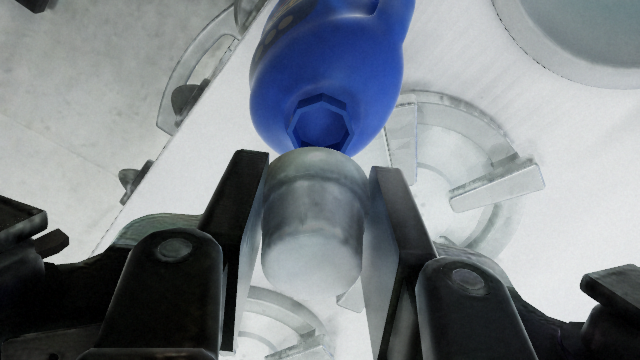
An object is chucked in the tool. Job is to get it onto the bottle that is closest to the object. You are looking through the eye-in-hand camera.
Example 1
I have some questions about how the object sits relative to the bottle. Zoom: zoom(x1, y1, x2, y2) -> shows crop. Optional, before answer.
zoom(160, 20, 500, 360)
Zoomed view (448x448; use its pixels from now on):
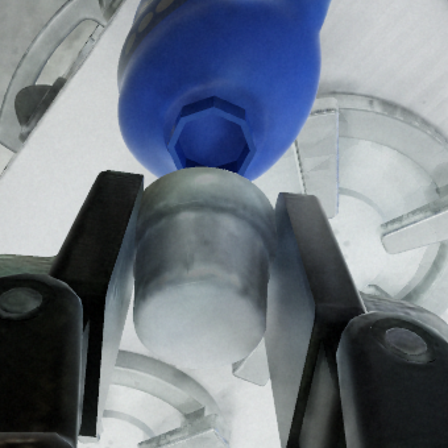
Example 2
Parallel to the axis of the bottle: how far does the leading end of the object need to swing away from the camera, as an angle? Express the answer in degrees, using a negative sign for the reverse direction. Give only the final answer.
5
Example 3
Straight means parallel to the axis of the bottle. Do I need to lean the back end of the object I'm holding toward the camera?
Yes.
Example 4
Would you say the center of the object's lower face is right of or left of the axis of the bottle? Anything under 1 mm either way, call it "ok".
ok
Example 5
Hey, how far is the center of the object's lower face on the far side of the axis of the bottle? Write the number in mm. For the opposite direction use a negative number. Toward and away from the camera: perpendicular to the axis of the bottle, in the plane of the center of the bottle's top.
-3.7
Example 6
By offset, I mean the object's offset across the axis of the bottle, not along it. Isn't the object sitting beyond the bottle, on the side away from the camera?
No
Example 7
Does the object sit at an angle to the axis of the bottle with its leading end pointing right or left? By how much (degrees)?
Left, 1 deg
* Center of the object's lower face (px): (203, 225)
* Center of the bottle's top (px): (211, 149)
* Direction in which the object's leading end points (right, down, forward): [0.01, -0.59, 0.81]
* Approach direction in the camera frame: [0.02, -0.52, 0.85]
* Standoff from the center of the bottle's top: 36.9 mm
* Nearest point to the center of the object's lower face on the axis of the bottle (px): (206, 244)
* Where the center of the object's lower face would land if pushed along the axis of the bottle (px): (209, 133)
